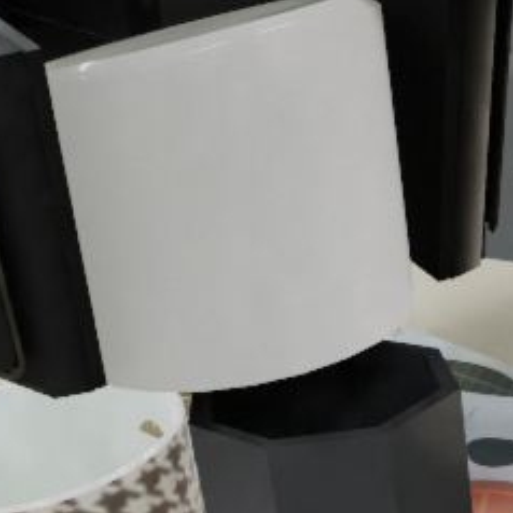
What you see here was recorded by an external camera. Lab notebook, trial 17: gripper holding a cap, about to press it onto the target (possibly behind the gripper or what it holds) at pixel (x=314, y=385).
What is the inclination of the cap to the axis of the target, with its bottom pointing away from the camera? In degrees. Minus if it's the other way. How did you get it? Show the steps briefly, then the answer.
Bottom at (236, 320)
20 mm back along its center line: (196, 100)
If it were straight, that would be at (197, 99)
The difference has a component of 0.5 px toward the camera
At about 1.22 px/mm, that's 0.5 / 1.22 = 0.4 mm
Its upper end leans asin(0.4 / 20) = 1° that way, so its bottom points away from the camera
So: 1

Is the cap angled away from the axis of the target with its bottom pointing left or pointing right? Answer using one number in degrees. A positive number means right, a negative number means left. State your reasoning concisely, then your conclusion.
Bottom at (236, 320)
20 mm back along its center line: (196, 100)
If it were straight, that would be at (197, 99)
The difference has a component of 1.6 px left
At about 12.13 px/mm, that's 1.6 / 12.13 = 0.1 mm
Its upper end leans asin(0.1 / 20) = 0° that way
So: 0

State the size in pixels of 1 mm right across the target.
11.2

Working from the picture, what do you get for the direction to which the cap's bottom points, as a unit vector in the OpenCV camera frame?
[0.24, 0.91, 0.33]

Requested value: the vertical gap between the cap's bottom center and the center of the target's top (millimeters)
7.8 mm

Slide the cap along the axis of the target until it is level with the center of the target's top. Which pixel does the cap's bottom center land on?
(250, 397)

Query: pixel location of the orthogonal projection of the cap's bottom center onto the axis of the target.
(302, 306)
